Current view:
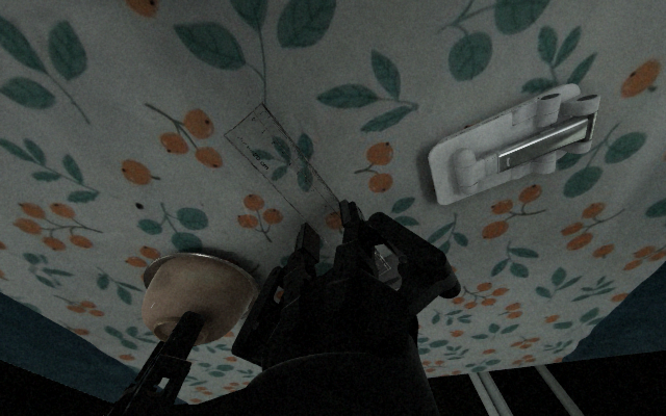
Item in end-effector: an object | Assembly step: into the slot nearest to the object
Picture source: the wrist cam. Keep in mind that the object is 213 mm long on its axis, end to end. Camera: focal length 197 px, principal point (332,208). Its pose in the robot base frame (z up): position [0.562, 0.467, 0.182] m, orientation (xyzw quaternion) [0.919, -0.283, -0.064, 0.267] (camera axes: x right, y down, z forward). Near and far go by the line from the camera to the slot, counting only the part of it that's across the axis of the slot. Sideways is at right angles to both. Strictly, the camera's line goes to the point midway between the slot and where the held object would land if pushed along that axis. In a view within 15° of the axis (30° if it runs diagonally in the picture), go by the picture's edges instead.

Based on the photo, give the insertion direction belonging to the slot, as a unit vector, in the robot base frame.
[0.00, -1.00, 0.00]
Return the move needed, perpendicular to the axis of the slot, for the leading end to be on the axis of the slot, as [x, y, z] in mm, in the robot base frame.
[4.7, 0.0, 12.5]
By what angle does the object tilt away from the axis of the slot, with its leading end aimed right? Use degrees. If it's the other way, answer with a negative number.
1
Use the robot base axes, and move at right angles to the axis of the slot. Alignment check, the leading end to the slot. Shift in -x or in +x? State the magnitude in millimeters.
4.7 mm +x
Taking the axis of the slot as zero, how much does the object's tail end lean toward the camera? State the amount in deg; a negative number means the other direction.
1
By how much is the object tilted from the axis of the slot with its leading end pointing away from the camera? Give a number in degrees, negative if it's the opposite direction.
1
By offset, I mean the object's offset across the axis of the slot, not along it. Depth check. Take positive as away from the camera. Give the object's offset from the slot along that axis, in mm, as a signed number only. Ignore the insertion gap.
+13.4
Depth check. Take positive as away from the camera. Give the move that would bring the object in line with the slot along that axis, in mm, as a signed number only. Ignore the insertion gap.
-13.4
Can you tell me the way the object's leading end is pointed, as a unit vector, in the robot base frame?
[0.01, -1.00, -0.02]
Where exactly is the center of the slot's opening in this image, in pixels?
(385,284)
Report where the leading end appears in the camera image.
(378,276)
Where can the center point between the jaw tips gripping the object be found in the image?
(328,222)
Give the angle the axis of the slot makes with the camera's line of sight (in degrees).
38
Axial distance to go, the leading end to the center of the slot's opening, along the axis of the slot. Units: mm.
1.3 mm
